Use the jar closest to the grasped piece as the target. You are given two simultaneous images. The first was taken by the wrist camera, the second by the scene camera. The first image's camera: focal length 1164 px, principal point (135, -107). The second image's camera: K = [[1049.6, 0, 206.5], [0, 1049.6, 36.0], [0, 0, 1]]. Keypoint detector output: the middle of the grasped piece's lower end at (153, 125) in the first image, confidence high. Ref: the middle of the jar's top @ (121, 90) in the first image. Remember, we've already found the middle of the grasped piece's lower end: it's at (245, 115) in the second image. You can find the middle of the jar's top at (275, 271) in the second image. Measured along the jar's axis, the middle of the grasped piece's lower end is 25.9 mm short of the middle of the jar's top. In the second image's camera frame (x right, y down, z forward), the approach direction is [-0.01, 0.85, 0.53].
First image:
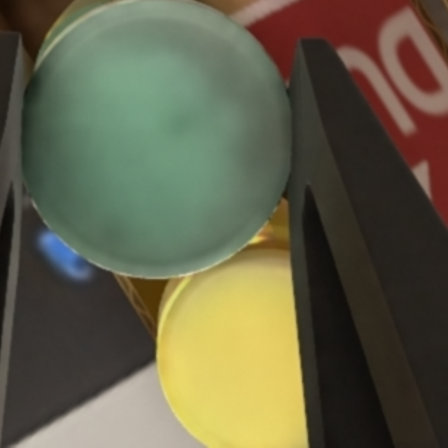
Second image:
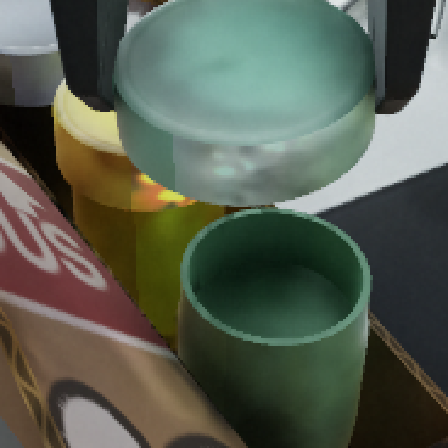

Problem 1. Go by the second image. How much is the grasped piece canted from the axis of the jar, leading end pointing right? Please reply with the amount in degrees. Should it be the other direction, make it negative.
3.2

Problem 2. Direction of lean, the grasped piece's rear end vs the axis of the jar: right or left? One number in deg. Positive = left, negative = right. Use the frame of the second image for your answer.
3.2

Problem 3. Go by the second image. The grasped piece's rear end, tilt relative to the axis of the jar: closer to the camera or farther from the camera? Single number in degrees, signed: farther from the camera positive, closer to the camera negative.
-4.0

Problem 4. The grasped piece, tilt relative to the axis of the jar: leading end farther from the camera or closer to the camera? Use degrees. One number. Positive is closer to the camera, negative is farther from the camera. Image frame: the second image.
-4.0

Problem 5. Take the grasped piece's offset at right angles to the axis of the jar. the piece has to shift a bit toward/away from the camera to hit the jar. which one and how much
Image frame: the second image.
away, 0.9 mm

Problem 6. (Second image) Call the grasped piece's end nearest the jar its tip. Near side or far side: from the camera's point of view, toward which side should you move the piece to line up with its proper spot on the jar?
Far side
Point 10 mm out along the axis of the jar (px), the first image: (118, 104)
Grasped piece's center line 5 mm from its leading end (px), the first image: (155, 132)
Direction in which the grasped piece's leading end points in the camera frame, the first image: [-0.03, 0.05, 1.00]
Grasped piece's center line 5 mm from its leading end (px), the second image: (244, 83)
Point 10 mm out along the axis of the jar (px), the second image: (279, 214)
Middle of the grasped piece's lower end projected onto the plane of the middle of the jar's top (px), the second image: (239, 273)
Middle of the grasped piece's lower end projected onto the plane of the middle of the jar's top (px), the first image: (156, 85)

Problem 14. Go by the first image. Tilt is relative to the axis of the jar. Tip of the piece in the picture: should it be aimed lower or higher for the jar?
higher
